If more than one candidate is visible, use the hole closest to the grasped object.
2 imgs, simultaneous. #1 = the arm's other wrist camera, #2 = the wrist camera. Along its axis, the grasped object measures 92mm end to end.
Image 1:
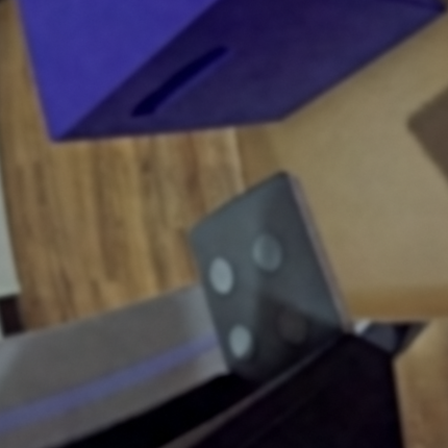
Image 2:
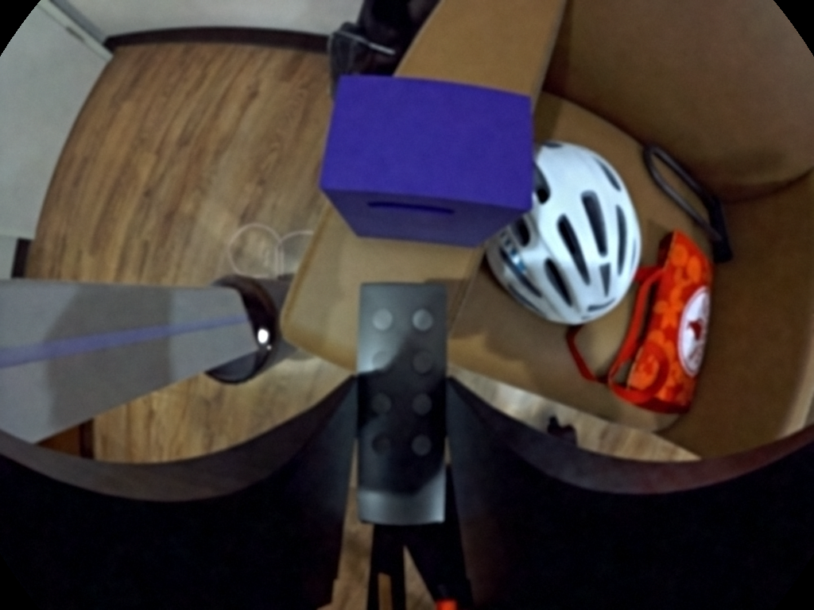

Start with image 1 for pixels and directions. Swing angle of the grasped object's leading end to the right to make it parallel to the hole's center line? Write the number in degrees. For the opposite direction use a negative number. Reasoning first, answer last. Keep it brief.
Leading end at [237, 203]
30 mm back along its center line: [281, 337]
If it were straight, that would be at [292, 331]
The difference has a component of 12.4 px to the left
At about 5.01 px/mm, that's 12.4 / 5.01 = 2.5 mm
Its tail end leans asin(2.5 / 30) = 5° that way, so its leading end points to the right
Answer: -5
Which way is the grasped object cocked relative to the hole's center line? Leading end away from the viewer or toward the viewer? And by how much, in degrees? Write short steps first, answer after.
If it were straight, the grasped object would be seen about 84° from end-on
It's seen about 73° from end-on
Its tail end leans 84 - 73 = 11° toward the viewer, so its leading end points away from the viewer
Answer: Away, 11°
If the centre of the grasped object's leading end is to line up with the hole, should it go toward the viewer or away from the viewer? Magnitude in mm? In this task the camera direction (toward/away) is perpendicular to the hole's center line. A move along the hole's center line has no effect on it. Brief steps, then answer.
Image 1: leading end at [237, 203], hole at [177, 85]
Image 2: leading end at [403, 284], hole at [410, 207]
Let g be the gap along the axis, d the offset away from image 1's camera, and s the offset to the right in image 1
s ≈ 2.8 mm
In image 1 it looks 28.0 mm out along the axis: 0.94 g + 0.34 d = 28.0
In image 2 it looks -0.1 mm across the axis (right is positive): -0.68 d + 0.73 s = -0.1
Solving: g = 28.6 mm, d = 3.2 mm
Answer: Toward, 3.2 mm
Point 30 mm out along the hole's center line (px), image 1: [226, 212]
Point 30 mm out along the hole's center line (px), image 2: [403, 287]
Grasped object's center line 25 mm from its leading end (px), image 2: [402, 351]
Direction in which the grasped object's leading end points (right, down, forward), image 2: [0.01, -0.98, 0.18]
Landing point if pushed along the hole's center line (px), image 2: [410, 210]
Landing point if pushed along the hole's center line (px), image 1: [190, 85]
